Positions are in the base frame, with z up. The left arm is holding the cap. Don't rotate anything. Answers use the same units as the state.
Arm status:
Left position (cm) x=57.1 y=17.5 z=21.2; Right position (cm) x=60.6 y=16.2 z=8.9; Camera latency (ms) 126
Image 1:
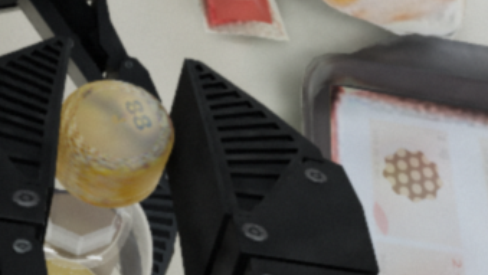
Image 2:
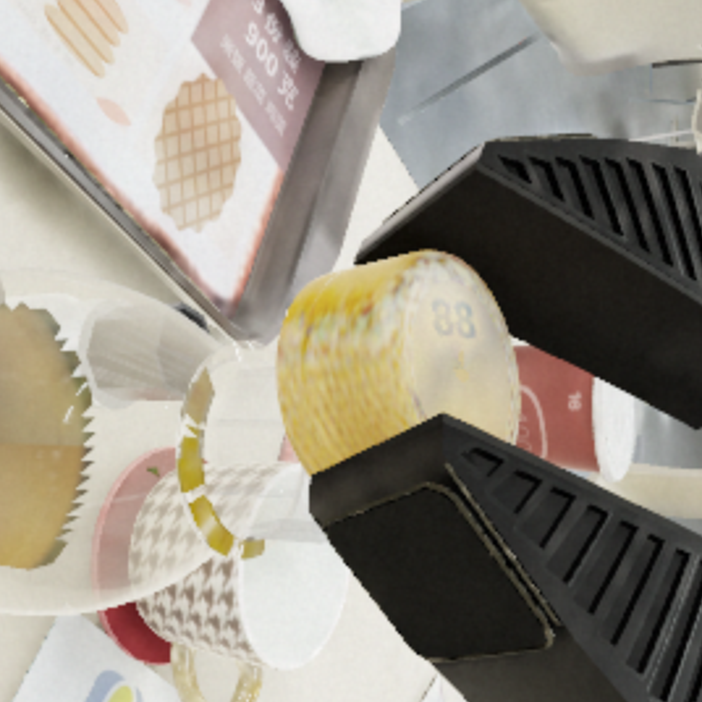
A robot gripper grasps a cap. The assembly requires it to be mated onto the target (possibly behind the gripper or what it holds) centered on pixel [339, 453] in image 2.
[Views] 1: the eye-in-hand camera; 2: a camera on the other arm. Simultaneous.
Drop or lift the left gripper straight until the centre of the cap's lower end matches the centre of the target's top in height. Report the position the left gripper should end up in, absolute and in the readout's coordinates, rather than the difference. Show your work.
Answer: Now at x=57.1 y=17.5 z=21.2
Move by x=0.0 y=0.0 z=-0.6
x: 57.1 + 0.0 = 57.1
y: 17.5 + 0.0 = 17.5
z: 21.2 - 0.6 = 20.6
So: x=57.1 y=17.5 z=20.6
